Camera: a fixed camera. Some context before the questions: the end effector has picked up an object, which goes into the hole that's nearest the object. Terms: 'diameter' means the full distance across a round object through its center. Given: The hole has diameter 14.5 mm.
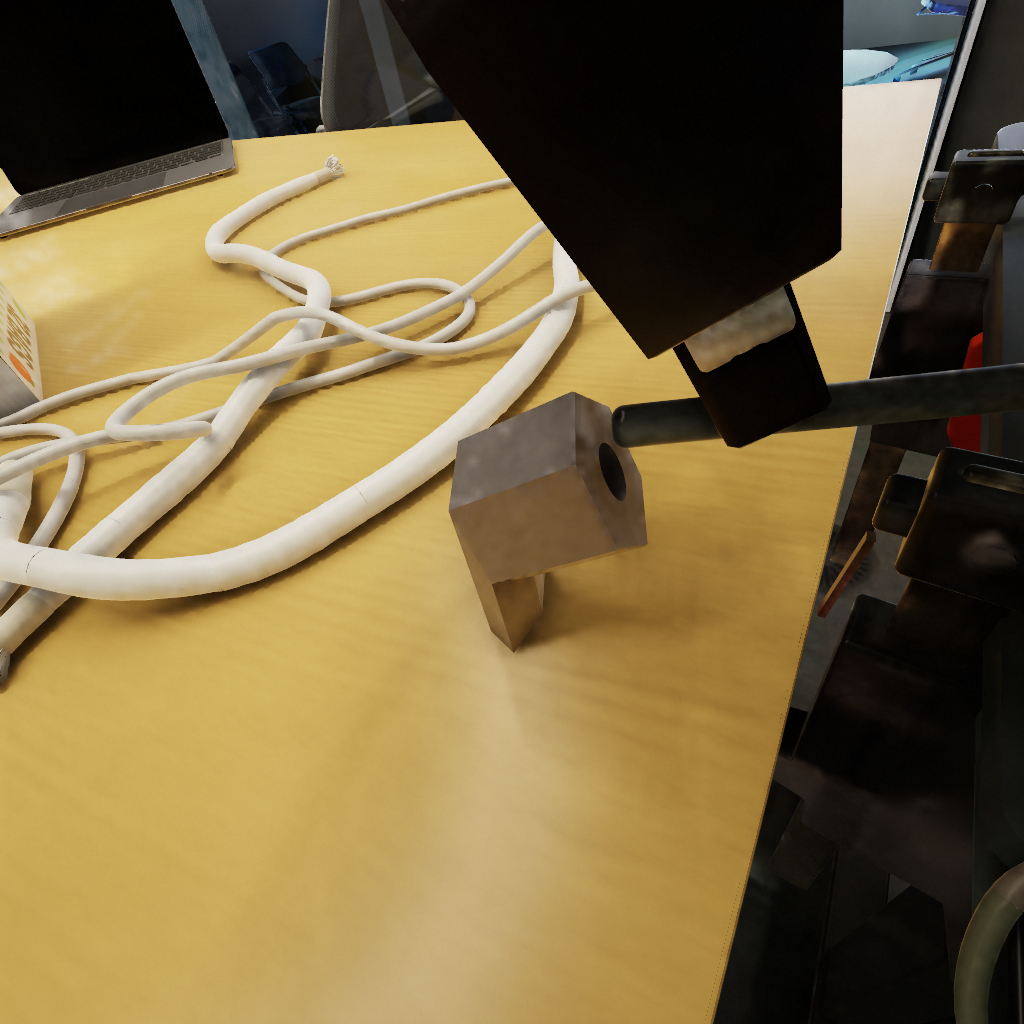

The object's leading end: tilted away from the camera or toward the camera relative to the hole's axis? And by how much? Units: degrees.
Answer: toward, 21°
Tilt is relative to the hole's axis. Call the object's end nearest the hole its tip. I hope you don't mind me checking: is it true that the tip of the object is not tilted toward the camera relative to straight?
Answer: No
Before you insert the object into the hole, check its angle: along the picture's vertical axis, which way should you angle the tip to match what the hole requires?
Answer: Down
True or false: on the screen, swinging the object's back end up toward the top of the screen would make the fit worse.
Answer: False
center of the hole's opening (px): (613, 471)
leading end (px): (612, 427)
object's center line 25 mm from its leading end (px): (723, 416)
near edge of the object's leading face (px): (613, 428)
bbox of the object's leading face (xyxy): [610, 408, 614, 447]
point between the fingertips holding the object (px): (766, 402)
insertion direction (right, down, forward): [-0.82, 0.28, 0.49]
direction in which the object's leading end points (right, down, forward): [-0.99, 0.08, 0.13]
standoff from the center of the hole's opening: 4 mm
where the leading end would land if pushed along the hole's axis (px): (598, 433)
